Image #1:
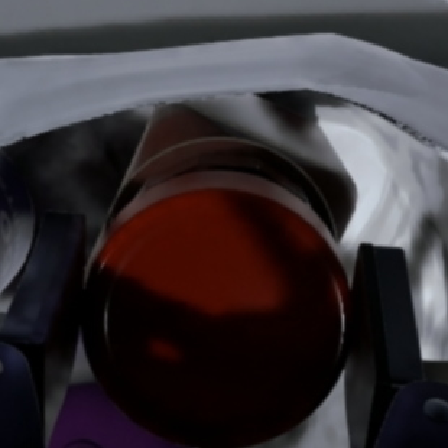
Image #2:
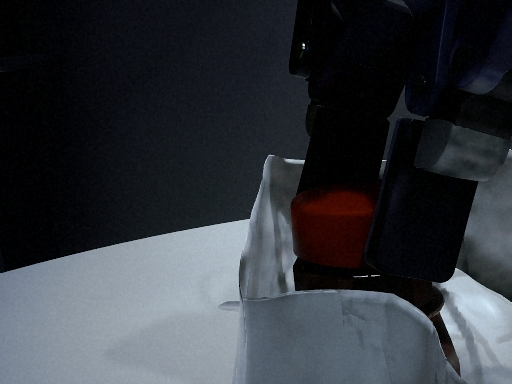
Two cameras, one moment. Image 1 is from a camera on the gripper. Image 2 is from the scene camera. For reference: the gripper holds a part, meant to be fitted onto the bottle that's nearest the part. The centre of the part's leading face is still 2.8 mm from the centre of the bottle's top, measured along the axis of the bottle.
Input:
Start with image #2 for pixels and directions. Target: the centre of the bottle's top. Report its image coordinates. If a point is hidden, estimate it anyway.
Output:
(361, 257)
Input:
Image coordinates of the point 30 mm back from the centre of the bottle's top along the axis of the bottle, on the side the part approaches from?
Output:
(350, 149)
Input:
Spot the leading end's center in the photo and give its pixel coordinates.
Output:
(372, 244)
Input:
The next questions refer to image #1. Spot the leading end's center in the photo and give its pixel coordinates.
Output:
(217, 297)
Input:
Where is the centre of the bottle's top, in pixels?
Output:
(220, 271)
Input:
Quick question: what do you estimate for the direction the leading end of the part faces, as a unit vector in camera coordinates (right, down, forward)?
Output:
[0.01, -0.21, 0.98]
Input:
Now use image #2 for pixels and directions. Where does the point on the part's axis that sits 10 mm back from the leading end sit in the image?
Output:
(370, 209)
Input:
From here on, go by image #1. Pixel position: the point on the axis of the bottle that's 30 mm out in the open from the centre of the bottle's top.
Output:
(220, 322)
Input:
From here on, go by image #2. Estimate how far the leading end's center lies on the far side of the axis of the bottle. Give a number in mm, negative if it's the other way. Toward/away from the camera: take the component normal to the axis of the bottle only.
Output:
1.5
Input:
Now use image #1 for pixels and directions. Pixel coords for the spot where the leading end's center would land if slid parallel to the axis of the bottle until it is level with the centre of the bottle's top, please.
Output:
(217, 293)
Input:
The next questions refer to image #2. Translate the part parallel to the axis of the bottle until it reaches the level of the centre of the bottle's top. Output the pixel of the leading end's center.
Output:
(373, 254)
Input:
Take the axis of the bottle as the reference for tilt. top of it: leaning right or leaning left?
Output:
right
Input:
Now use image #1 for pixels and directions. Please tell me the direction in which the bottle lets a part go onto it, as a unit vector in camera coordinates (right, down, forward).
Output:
[0.01, -0.17, 0.99]
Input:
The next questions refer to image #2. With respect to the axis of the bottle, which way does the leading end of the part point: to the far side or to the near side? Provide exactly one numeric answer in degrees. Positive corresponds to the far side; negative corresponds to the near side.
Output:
-1.1
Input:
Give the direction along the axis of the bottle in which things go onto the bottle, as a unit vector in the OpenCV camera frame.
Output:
[0.12, 0.97, 0.19]
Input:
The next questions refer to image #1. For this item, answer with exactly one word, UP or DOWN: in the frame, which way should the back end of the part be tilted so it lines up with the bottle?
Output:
UP
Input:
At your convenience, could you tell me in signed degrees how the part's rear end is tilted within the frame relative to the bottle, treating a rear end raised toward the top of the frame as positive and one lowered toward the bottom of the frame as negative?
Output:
-2.2°
